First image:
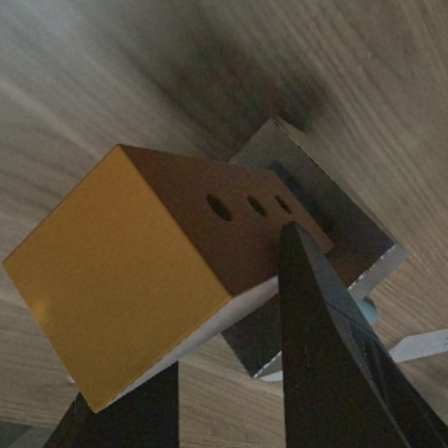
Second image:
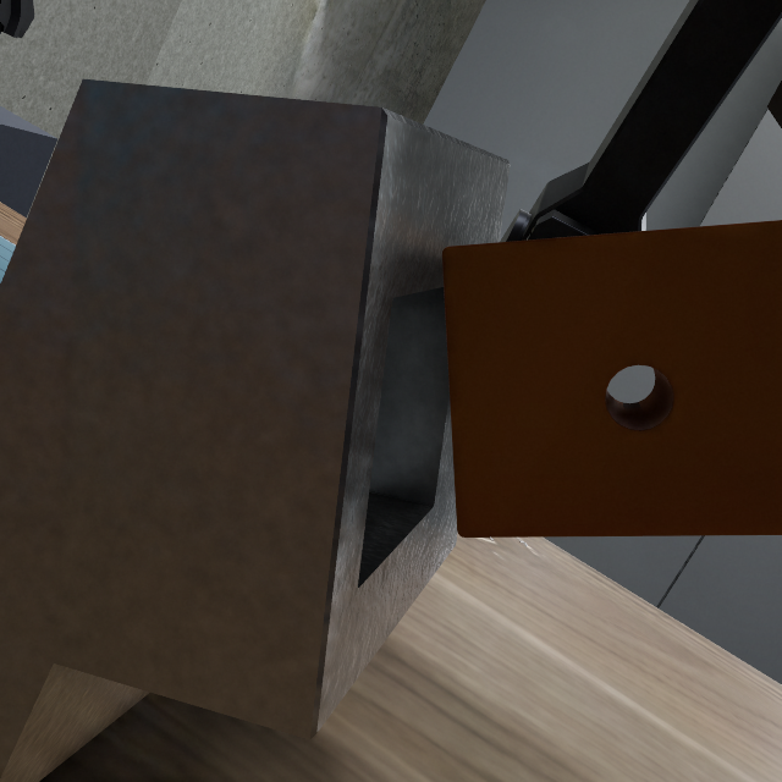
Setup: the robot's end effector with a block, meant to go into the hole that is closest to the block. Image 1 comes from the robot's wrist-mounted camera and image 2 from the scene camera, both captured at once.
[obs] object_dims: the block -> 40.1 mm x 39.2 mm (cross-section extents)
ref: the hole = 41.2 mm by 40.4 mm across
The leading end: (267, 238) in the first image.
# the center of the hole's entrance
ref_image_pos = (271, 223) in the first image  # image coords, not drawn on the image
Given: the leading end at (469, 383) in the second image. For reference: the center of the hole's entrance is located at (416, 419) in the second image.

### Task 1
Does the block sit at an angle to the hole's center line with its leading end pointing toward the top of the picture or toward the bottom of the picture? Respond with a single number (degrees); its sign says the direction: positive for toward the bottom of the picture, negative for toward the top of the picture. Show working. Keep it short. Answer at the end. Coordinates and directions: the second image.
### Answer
Leading end at (469, 383)
30 mm back along its center line: (671, 374)
If it were straight, that would be at (668, 419)
The difference has a component of 44.6 px toward the top of the picture
At about 6.81 px/mm, that's 44.6 / 6.81 = 6.5 mm
Its rear end leans asin(6.5 / 30) = 13° that way, so its leading end points toward the bottom of the picture
=> +13
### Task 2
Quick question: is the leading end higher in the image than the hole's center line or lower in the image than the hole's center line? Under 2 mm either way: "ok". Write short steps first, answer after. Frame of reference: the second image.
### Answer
Leading end at (469, 383), hole at (416, 419)
Gap along the axis ≈ 6.6 mm
Pushed straight in, it lands at (428, 376)
Its miss has a component of 44.1 px toward the top of the picture
Scale that way ≈ 6.43 px/mm
Offset = 44.1 / 6.43 = 6.9 mm
=> Higher
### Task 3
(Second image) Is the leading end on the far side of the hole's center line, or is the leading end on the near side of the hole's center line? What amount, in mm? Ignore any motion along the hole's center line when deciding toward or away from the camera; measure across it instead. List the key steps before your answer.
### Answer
The second image: leading end at (469, 383), hole at (416, 419)
The first image: leading end at (267, 238), hole at (271, 223)
Let g be the gap along the axis, d the offset away from the second image's camera, and s the offset downward in the second image
s ≈ -6.9 mm
In the second image it looks 6.9 mm out along the axis: 0.97 g + 0.24 d + 0.01 s = 6.9
In the first image it looks 6.1 mm across the axis (down is positive): 0.8 d - 0.6 s = 6.1
Solving: g = 6.6 mm, d = 2.4 mm
=> Far side, 2.4 mm
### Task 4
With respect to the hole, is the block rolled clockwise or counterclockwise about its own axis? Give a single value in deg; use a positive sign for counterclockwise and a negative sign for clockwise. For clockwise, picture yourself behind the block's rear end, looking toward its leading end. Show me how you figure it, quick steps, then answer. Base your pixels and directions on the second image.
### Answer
Across its leading end, its midline runs from (462, 256) to (476, 509)
Matched to the hole, that would run from (460, 256) to (477, 506)
So it's rolled about 5° clockwise
=> -5
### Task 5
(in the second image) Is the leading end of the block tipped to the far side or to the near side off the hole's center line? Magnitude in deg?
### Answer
Near side, 3°
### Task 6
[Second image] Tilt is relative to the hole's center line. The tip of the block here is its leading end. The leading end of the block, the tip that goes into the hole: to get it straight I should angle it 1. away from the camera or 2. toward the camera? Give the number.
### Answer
1
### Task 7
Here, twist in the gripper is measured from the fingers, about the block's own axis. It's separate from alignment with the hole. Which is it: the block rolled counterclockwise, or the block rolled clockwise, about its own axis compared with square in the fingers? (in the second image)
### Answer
Counterclockwise
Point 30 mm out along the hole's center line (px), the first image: (240, 210)
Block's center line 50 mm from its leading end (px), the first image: (216, 251)
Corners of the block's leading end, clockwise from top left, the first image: (205, 231), (273, 170), (335, 245), (261, 306)
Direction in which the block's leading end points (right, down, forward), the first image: [0.32, 0.01, 0.95]
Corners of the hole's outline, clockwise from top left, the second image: (392, 297), (464, 282), (434, 506), (357, 589)
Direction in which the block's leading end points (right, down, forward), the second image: [-0.97, 0.04, 0.22]
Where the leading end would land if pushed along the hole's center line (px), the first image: (273, 240)
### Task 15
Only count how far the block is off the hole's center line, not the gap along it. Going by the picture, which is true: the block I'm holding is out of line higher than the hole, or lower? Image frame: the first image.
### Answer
lower
